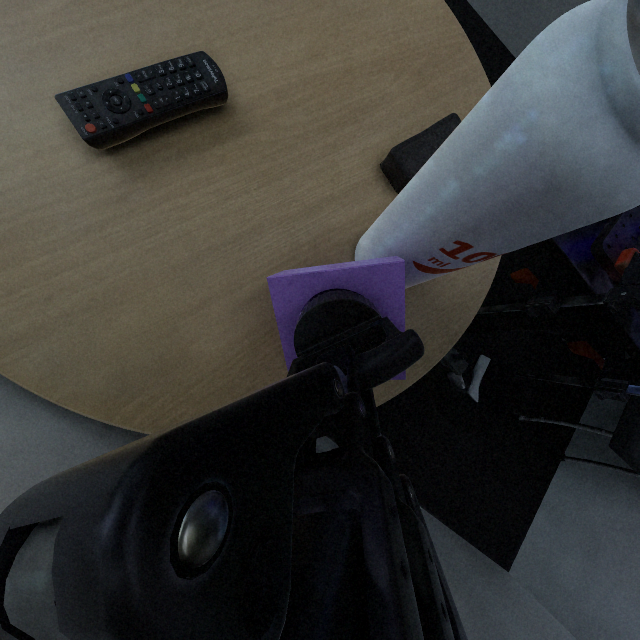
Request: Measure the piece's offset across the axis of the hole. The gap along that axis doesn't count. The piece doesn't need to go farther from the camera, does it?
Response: Yes, it does.
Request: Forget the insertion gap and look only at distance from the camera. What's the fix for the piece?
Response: Move it away from the camera.
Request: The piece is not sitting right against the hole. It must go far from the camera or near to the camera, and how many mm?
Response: Far from the camera, by 2.3 mm.
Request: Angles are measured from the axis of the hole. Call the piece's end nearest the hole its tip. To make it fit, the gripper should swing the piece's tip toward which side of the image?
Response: Right
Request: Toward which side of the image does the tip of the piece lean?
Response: Left
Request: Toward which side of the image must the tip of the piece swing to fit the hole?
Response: Right
